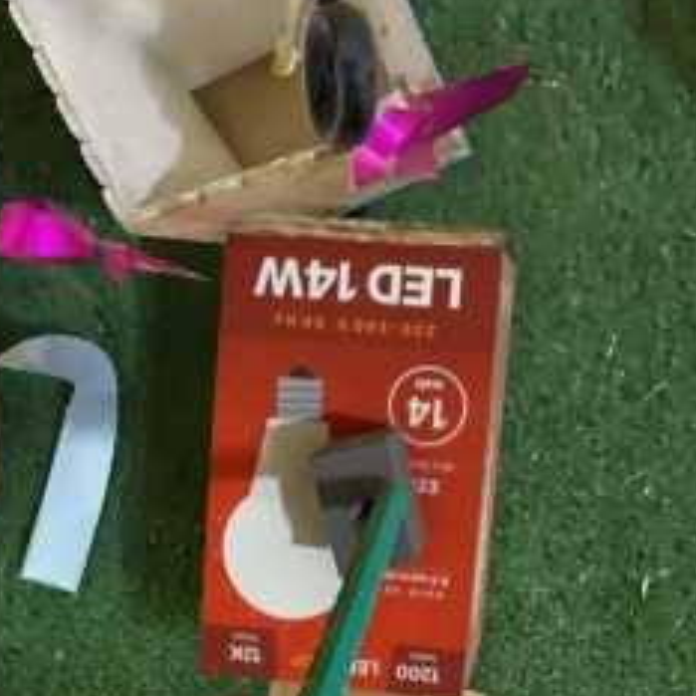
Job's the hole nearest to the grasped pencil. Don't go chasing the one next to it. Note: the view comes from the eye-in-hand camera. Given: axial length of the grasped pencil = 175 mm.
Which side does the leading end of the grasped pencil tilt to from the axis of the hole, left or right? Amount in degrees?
0°
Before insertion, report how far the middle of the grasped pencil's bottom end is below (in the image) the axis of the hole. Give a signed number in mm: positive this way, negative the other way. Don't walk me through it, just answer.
-6.8
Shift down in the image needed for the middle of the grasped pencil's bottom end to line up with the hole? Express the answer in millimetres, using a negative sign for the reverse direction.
6.8
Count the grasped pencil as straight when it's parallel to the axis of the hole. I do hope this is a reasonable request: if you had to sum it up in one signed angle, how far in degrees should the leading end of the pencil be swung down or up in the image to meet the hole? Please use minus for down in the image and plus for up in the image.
-10°
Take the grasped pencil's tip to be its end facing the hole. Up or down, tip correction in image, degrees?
Down 10°
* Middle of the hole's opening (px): [368, 519]
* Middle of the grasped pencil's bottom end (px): [392, 498]
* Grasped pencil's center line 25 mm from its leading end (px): [377, 538]
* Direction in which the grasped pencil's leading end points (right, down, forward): [0.17, -0.42, 0.89]
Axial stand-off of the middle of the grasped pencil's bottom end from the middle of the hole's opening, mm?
Hard to tell when looking along the axis: about 0 to 20 mm. A look from the side would settle it.
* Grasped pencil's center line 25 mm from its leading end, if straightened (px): [376, 518]
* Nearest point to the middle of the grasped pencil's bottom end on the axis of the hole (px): [363, 525]
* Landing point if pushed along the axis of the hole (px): [396, 492]
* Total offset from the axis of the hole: 9.6 mm
